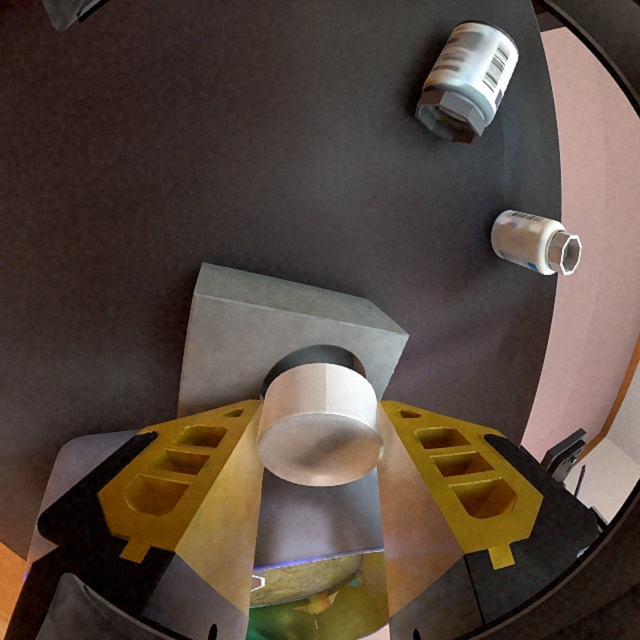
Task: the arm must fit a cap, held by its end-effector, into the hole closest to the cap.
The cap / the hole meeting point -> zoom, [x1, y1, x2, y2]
[230, 290, 430, 490]
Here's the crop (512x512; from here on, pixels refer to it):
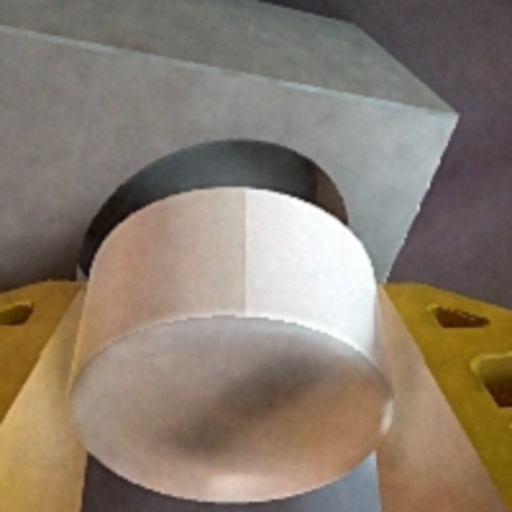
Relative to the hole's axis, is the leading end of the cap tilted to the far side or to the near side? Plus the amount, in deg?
1.1° to the near side
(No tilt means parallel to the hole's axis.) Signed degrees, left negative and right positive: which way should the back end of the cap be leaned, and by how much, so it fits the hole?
+17.6°
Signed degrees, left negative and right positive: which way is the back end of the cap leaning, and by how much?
-17.6°
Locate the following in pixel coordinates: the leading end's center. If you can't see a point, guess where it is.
(231, 295)
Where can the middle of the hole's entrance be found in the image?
(218, 263)
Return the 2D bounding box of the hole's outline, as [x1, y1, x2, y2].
[78, 139, 348, 367]
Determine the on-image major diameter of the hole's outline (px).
280
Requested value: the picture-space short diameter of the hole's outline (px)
215
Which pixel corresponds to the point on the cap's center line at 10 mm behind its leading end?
(231, 358)
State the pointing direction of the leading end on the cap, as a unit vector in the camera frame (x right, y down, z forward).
[0.01, -0.51, 0.86]
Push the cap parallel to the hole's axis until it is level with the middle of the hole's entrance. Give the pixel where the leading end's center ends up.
(216, 261)
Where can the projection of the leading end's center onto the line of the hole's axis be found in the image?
(233, 298)
